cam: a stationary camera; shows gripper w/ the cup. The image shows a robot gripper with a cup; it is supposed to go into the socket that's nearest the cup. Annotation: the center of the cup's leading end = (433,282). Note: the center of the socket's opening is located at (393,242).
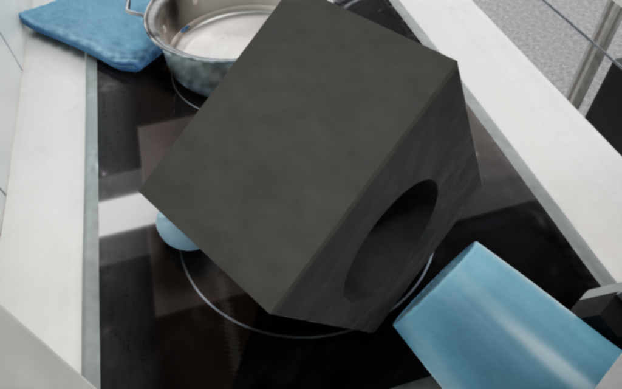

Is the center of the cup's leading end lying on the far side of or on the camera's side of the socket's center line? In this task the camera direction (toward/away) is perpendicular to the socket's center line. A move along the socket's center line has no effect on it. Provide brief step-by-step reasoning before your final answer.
Leading end at (433,282), socket at (393,242)
Gap along the axis ≈ 14.3 mm
Pushed straight in, it lands at (391,252)
Its miss has a component of 4.3 px away from the camera
Scale that way ≈ 1.07 px/mm
Offset = 4.3 / 1.07 = 4.0 mm
Answer: far side
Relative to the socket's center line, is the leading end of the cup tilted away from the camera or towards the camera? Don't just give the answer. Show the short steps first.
If it were straight, the cup would be seen about 79° from end-on
It's seen about 93° from end-on
Its back end leans 93 - 79 = 14° away from the camera, so its leading end points towards the camera
Answer: towards
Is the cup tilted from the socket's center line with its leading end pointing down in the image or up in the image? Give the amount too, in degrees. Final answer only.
up, 9°
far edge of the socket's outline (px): (408,254)
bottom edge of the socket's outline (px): (349,302)
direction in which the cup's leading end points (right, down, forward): [-0.69, -0.69, 0.23]
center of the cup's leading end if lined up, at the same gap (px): (436,273)
